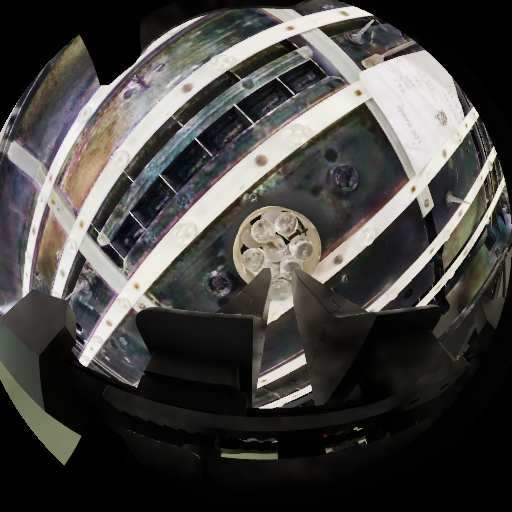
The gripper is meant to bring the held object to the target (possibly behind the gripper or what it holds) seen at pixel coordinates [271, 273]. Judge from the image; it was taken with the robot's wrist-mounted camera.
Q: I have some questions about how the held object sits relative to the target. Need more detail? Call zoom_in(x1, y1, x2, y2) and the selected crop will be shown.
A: zoom_in(230, 240, 330, 340)
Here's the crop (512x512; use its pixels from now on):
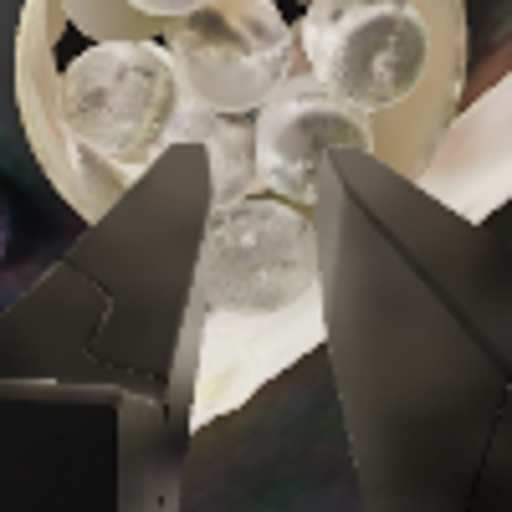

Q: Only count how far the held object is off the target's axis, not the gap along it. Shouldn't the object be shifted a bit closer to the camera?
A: Yes

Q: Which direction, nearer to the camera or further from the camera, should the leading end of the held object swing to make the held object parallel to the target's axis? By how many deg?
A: Further, 2.0°
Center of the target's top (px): [210, 169]
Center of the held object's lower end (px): [254, 255]
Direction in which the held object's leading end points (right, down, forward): [0.02, -0.41, 0.91]
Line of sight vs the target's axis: 26.9°
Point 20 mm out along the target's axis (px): [231, 245]
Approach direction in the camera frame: [-0.05, -0.35, 0.93]
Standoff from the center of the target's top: 17.5 mm
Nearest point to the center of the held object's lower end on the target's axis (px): [228, 234]
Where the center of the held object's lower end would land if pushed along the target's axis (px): [232, 188]
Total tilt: 5.2°
